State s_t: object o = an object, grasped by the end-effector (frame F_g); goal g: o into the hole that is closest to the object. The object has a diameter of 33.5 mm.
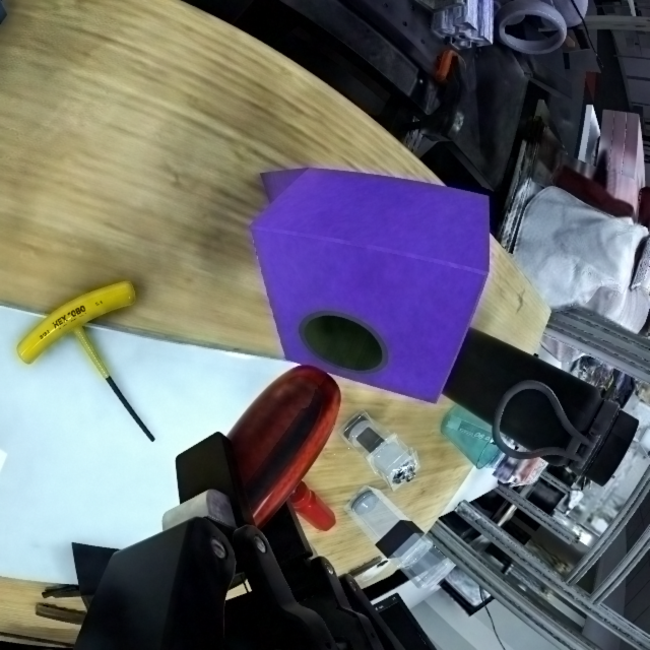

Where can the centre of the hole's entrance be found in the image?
[342, 345]
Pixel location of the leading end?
[322, 376]
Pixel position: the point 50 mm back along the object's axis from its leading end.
[251, 473]
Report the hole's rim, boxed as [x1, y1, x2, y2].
[304, 315, 382, 370]
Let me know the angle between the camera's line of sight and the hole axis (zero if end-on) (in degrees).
56 degrees
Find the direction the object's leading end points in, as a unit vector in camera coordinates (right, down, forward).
[0.53, -0.67, 0.52]
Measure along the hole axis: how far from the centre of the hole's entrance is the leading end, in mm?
14 mm
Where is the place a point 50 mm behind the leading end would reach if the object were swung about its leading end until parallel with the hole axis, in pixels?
[270, 484]
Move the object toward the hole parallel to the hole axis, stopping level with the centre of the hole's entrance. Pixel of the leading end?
[335, 350]
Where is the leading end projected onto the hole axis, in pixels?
[330, 372]
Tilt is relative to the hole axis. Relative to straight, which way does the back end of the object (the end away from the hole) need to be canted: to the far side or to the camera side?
Camera side
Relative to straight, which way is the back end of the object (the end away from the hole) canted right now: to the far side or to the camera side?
Far side
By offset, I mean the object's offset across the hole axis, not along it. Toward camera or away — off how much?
6 mm away from the camera.
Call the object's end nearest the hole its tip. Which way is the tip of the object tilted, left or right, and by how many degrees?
Right, 9 degrees
